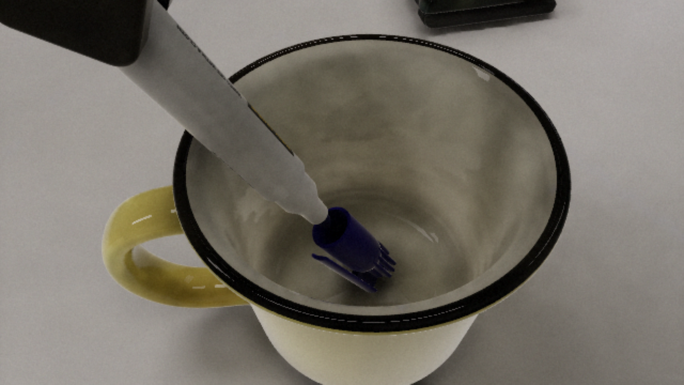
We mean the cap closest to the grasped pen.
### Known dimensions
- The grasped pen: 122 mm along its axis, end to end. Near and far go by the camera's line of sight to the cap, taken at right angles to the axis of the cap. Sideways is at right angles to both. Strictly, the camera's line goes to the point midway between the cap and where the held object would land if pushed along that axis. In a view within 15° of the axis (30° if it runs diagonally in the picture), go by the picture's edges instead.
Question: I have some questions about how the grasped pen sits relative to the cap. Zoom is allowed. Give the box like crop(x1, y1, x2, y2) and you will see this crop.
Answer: crop(240, 150, 350, 260)
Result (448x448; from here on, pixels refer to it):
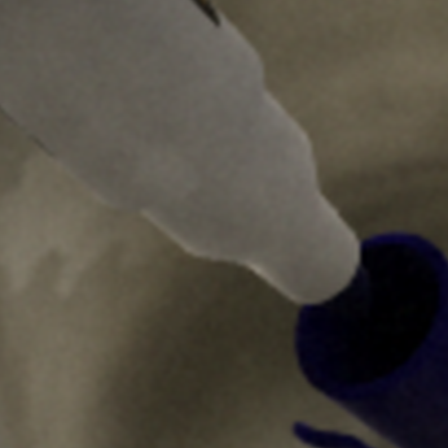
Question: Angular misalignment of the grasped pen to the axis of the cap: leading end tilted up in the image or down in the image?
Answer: down
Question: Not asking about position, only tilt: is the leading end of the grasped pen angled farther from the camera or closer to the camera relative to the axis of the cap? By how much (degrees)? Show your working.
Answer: If it were straight, the grasped pen would be seen about 44° from end-on
It's seen about 42° from end-on
Its rear end leans 44 - 42 = 2° closer to the camera, so its leading end points farther from the camera
Answer: farther, 2°
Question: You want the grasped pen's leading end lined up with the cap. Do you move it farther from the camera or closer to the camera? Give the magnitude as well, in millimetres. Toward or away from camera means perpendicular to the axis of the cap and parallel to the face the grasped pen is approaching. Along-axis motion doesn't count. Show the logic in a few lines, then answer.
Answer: Leading end at (365, 308), cap at (370, 312)
Gap along the axis ≈ 0.8 mm
Pushed straight in, it lands at (370, 313)
Its miss has a component of 0.4 px closer to the camera
Scale that way ≈ 8.71 px/mm
Offset = 0.4 / 8.71 = 0.0 mm
Answer: 0.0 mm
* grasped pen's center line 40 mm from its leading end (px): (72, 21)
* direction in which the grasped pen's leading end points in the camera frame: [0.45, 0.53, 0.72]
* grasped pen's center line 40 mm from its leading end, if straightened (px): (37, 42)
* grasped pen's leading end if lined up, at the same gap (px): (365, 308)
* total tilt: 4°
